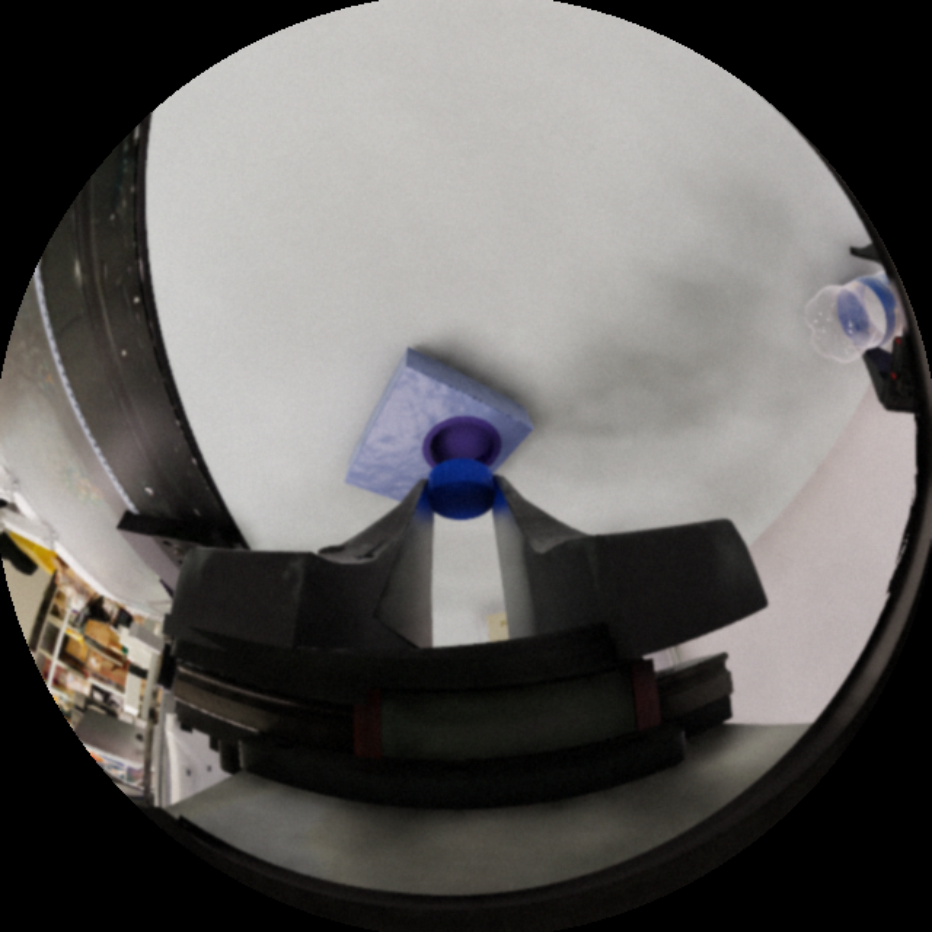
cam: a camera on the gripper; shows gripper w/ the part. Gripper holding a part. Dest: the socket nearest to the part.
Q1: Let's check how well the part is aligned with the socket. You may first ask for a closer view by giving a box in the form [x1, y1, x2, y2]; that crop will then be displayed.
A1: [390, 370, 550, 530]
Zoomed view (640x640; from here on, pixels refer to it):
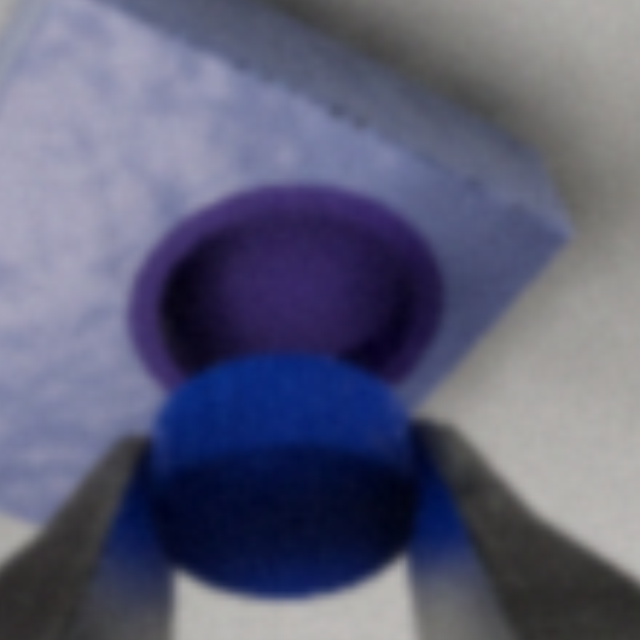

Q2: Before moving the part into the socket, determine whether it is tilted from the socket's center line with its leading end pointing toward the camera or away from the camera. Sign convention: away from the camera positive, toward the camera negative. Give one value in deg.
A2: -4
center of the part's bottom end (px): [282, 444]
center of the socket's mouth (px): [287, 315]
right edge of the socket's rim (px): [415, 297]
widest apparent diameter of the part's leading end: 265 px
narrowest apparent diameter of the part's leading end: 172 px
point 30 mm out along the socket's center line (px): [312, 487]
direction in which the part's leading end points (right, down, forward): [-0.04, -0.73, 0.68]
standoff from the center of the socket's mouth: 22.6 mm
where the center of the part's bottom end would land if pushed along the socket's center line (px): [266, 318]
